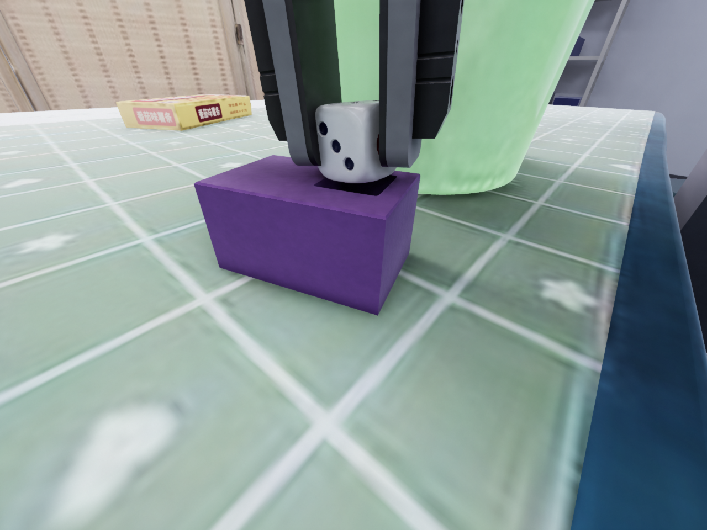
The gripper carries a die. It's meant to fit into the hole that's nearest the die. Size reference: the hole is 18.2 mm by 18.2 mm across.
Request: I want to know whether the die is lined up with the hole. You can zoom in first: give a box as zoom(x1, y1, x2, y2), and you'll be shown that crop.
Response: zoom(270, 70, 410, 210)
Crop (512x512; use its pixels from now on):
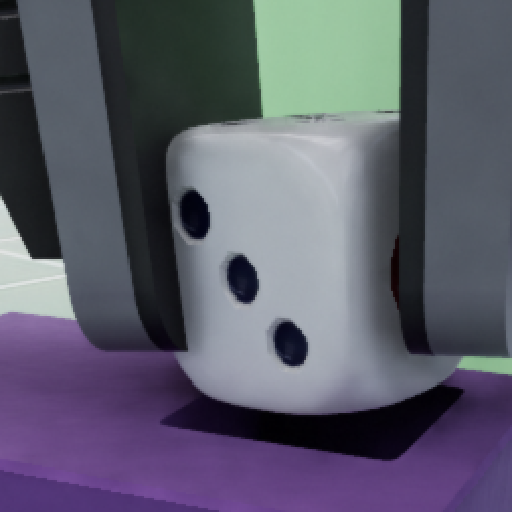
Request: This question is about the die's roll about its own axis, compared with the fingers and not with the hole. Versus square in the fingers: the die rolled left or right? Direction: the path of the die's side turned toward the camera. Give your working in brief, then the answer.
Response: Across its lower end, its midline runs from (243, 370) to (423, 397)
Square in the fingers, that would run from (222, 380) to (440, 386)
So it's rolled about 20° left
So: left
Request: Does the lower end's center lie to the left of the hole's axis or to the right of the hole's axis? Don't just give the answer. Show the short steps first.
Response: Lower end at (327, 383), hole at (319, 405)
Gap along the axis ≈ 1.2 mm
Pushed straight in, it lands at (327, 399)
Its miss has a component of 7.9 px right
Scale that way ≈ 13.14 px/mm
Offset = 7.9 / 13.14 = 0.6 mm
So: right
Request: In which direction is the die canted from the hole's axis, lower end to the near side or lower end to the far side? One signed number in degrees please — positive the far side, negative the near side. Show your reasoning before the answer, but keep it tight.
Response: Lower end at (327, 383)
10 mm back along its center line: (320, 240)
If it were straight, that would be at (331, 240)
The difference has a component of 0.8 px to the far side
At about 2.56 px/mm, that's 0.8 / 2.56 = 0.3 mm
Its upper end leans asin(0.3 / 10) = 2° that way, so its lower end points to the near side
So: -2
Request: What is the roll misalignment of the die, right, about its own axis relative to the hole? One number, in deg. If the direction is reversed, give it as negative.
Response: -16
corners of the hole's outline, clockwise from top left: (153, 424), (261, 360), (468, 388), (394, 463)
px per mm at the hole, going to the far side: 4.1
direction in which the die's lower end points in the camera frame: [0.06, 0.85, 0.53]
